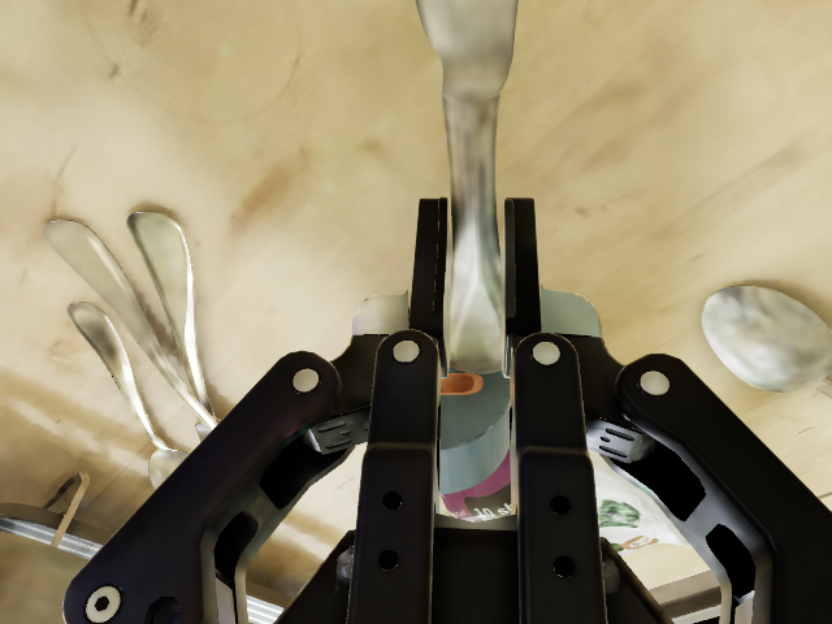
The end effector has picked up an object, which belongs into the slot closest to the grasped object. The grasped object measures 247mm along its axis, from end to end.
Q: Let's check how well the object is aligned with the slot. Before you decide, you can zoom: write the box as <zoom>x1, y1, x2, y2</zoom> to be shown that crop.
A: <zoom>330, 130, 650, 450</zoom>
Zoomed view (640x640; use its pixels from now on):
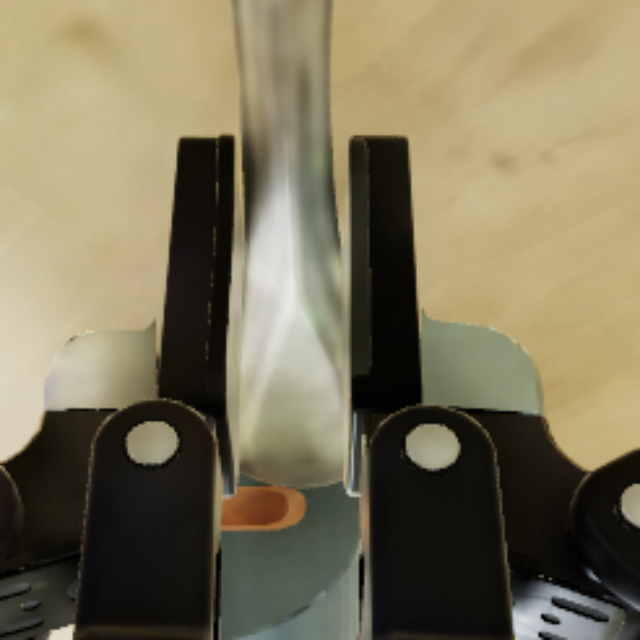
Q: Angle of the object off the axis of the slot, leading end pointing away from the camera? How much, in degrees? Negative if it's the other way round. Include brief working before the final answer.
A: If it were straight, the object would be seen about 41° from end-on
It's seen about 27° from end-on
Its rear end leans 41 - 27 = 14° closer to the camera, so its leading end points farther from the camera
Final answer: 14
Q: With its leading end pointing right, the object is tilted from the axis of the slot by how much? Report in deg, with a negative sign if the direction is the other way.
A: 1
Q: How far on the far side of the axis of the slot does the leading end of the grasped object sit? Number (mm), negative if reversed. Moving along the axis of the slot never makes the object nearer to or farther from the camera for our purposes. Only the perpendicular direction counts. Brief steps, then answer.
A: Leading end at (301, 479), slot at (206, 507)
Gap along the axis ≈ 8.8 mm
Pushed straight in, it lands at (303, 512)
Its miss has a component of 12.0 px closer to the camera
Scale that way ≈ 4.42 px/mm
Offset = 12.0 / 4.42 = 2.7 mm
Final answer: -2.7
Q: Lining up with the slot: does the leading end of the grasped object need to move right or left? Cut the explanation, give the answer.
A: Left
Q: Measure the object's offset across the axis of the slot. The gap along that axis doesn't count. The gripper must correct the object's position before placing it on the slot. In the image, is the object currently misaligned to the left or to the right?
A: To the right
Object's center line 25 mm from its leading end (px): (298, 406)
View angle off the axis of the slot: 40 deg
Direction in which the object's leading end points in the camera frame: [0.11, 0.53, 0.84]
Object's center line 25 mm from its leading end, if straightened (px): (298, 375)
